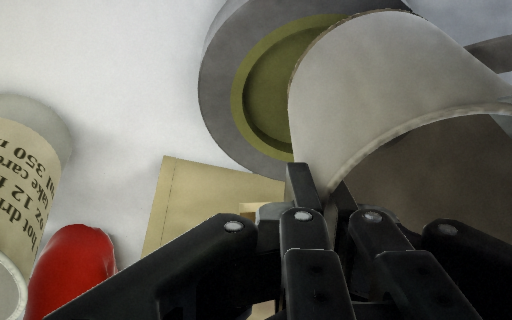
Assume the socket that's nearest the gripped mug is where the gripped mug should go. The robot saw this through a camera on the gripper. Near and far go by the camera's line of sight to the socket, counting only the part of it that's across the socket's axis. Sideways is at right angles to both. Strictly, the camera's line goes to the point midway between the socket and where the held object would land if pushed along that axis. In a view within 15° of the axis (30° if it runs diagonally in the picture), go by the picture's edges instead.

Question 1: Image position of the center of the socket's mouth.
x=315, y=96
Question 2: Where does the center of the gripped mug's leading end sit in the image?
x=367, y=89
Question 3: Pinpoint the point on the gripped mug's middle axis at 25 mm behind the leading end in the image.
x=380, y=112
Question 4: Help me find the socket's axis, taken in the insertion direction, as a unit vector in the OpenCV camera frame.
[-0.03, -0.63, 0.78]
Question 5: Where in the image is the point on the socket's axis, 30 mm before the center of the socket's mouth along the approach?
x=322, y=126
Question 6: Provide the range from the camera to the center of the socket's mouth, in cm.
28.1 cm
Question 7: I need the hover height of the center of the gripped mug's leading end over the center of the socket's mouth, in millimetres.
27.1
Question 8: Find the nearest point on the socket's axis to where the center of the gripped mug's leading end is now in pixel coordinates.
x=322, y=123
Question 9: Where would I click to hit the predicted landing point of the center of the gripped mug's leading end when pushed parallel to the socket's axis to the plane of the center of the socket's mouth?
x=357, y=63
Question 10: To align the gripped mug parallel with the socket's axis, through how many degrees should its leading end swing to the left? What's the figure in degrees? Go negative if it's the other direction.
-3
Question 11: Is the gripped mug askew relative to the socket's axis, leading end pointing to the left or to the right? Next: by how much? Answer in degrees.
3 deg left
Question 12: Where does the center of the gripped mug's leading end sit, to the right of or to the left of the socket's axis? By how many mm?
26.7 mm right
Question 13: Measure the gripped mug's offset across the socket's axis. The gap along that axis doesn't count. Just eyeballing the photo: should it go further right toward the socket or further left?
It should go further left.
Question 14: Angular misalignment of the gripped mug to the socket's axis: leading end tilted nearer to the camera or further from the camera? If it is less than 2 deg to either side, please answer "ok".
further
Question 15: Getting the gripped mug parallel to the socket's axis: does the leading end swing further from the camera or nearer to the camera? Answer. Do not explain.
nearer
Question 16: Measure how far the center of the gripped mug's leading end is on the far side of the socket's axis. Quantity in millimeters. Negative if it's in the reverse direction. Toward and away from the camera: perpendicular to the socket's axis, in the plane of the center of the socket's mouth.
-11.5
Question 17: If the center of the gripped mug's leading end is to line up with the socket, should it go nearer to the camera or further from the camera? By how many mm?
11.5 mm further
